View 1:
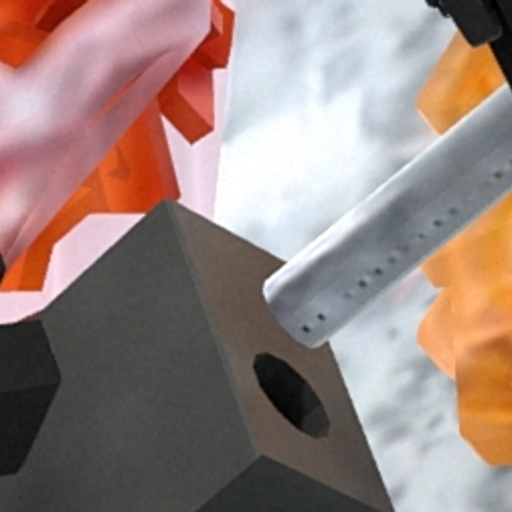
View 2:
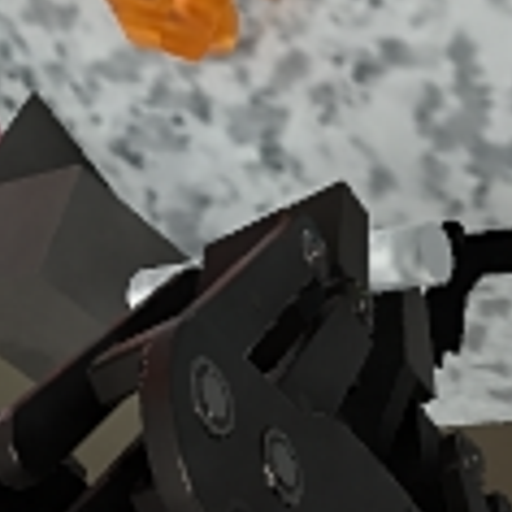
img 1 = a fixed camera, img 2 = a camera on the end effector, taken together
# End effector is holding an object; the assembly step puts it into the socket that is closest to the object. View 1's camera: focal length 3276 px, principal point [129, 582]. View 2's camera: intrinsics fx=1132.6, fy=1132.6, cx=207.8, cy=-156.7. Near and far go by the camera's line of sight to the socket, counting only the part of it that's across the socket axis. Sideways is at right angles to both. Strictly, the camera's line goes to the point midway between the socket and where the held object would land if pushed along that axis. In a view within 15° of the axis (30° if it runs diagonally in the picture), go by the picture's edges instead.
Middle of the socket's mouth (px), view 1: [291, 395]
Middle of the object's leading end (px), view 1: [292, 314]
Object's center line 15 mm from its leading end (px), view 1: [409, 218]
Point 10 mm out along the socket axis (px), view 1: [366, 331]
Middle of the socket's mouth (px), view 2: [149, 297]
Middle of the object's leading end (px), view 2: [145, 296]
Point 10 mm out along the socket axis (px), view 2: [192, 290]
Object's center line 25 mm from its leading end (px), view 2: [265, 278]
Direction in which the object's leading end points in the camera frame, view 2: [-0.75, 0.34, 0.57]
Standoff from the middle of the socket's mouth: 5.1 mm
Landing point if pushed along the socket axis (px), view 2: [123, 299]
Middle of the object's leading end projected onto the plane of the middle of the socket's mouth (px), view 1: [255, 346]
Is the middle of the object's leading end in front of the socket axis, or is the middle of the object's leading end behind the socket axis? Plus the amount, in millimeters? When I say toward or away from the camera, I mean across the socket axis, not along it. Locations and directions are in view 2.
In front, 5.9 mm
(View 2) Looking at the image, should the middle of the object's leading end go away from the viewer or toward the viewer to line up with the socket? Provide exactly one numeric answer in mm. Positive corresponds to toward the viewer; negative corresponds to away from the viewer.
-5.9
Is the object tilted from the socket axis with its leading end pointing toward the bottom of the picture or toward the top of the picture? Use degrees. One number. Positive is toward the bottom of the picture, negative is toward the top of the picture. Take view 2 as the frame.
0
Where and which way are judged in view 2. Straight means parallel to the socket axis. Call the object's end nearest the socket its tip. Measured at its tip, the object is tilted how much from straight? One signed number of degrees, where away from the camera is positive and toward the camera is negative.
-2°
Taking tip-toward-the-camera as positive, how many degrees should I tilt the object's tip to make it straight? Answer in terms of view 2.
-2 degrees
